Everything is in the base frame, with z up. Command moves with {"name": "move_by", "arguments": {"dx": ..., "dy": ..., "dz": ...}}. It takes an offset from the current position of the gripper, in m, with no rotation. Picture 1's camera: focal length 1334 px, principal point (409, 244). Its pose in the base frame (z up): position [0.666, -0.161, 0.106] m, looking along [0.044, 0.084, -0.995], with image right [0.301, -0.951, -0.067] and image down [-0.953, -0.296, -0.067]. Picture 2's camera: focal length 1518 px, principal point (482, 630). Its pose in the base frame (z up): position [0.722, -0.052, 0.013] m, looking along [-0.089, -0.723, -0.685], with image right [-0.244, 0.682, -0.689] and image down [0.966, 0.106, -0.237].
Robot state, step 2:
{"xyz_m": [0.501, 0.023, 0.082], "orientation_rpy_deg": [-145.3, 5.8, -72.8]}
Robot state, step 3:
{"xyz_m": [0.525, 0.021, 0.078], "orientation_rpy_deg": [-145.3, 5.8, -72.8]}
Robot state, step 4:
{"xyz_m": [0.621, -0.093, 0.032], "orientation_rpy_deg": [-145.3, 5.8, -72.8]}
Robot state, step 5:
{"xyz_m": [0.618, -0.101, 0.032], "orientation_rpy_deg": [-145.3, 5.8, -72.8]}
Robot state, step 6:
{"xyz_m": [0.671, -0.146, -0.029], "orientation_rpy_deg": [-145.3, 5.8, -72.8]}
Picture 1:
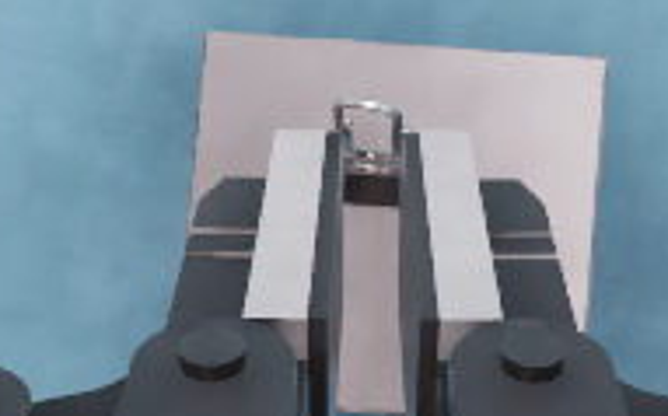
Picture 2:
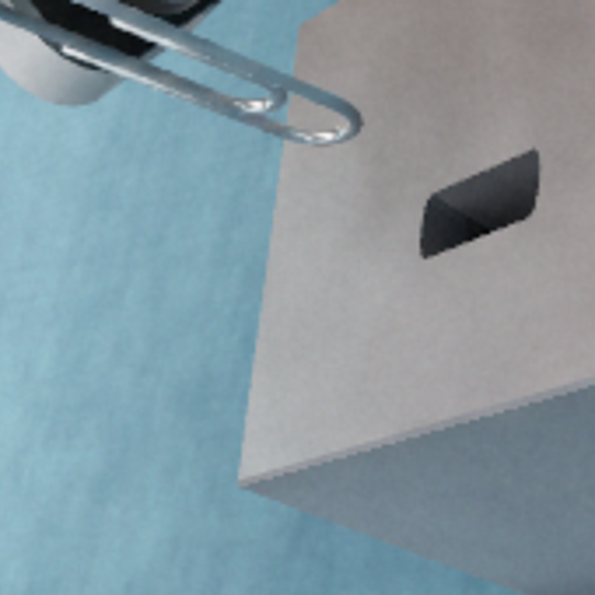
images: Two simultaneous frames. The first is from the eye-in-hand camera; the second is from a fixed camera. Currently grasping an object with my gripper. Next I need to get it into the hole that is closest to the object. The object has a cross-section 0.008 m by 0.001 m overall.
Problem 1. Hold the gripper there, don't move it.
{"name": "move_by", "arguments": {"dx": 0.000, "dy": 0.000, "dz": 0.000}}
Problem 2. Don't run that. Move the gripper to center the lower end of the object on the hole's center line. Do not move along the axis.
{"name": "move_by", "arguments": {"dx": 0.000, "dy": 0.000, "dz": 0.000}}
